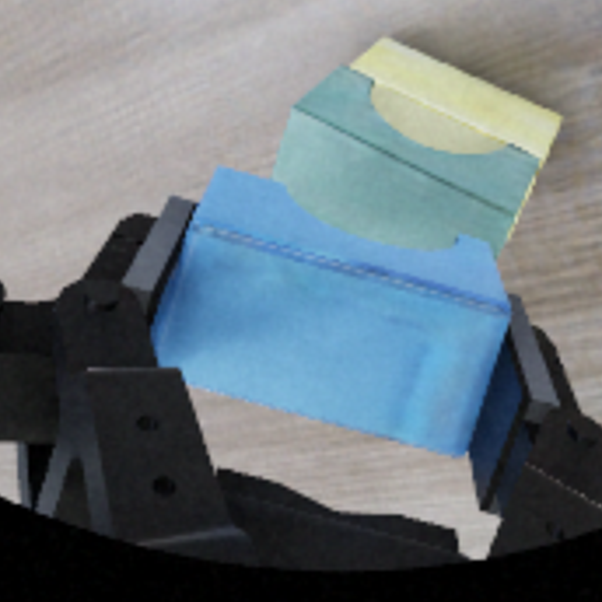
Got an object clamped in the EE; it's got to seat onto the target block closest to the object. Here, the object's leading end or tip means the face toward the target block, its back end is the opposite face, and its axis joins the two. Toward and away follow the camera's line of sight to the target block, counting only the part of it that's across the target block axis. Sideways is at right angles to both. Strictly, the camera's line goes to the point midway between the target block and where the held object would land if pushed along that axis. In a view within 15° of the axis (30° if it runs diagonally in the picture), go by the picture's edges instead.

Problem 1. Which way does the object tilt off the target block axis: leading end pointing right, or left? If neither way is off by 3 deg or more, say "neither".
Left
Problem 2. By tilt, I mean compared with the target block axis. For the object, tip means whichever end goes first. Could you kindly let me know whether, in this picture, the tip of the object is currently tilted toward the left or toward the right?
The tip is tilted toward the left.
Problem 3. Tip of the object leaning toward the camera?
No
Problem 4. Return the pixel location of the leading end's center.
(334, 268)
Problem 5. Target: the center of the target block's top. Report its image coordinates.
(380, 206)
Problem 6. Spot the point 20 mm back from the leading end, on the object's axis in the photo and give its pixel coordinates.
(333, 315)
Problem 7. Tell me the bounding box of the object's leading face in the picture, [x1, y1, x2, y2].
[177, 163, 489, 369]
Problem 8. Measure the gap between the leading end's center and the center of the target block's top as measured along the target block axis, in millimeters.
26.8 mm
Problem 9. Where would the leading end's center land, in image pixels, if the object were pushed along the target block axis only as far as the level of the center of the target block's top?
(381, 206)
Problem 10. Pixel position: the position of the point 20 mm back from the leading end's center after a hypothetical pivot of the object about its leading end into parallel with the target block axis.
(289, 328)
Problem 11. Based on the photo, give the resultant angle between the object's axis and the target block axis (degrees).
27 deg
